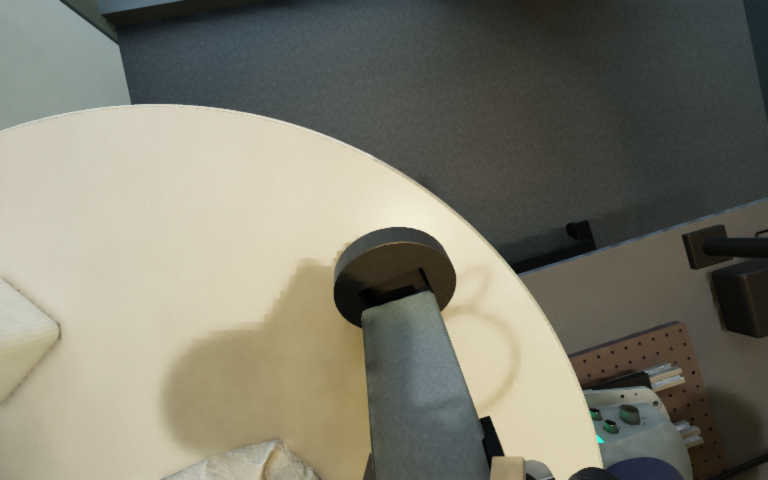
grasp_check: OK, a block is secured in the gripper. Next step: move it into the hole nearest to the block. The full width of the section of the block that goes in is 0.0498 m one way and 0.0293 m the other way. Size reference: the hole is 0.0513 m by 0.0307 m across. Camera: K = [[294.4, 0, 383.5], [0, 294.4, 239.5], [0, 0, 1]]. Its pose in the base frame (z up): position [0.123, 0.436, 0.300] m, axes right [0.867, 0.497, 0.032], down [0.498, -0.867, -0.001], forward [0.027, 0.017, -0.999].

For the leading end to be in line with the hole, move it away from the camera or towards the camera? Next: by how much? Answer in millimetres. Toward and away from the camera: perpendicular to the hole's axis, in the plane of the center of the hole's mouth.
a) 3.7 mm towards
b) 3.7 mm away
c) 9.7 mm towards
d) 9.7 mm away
b
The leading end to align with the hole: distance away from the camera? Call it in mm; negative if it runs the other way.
3.7
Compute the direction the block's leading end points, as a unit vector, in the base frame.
[-0.36, 0.44, -0.83]
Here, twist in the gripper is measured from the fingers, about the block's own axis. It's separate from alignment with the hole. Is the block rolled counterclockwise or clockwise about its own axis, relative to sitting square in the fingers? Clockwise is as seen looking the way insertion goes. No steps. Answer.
clockwise
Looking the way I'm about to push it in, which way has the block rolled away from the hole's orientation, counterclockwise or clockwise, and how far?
Clockwise, 5.7°.
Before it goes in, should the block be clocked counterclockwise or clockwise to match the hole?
counterclockwise
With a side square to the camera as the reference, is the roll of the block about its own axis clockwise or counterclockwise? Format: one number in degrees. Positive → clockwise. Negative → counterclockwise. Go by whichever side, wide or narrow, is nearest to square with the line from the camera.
-6.7
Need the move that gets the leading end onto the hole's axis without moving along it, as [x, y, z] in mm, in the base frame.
[1.7, -2.5, -2.1]
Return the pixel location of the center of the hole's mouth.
(396, 292)
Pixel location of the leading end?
(401, 312)
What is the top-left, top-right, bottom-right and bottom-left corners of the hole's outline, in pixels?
(356, 292), (421, 266), (433, 293), (373, 316)
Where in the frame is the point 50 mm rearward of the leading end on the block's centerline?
(416, 381)
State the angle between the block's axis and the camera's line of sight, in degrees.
48.8 degrees
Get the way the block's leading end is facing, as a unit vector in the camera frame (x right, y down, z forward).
[-0.12, -0.56, 0.82]
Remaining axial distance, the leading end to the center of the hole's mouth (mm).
22.5 mm
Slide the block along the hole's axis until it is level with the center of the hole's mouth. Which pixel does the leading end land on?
(396, 289)
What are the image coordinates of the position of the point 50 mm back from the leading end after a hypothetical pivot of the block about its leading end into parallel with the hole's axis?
(417, 382)
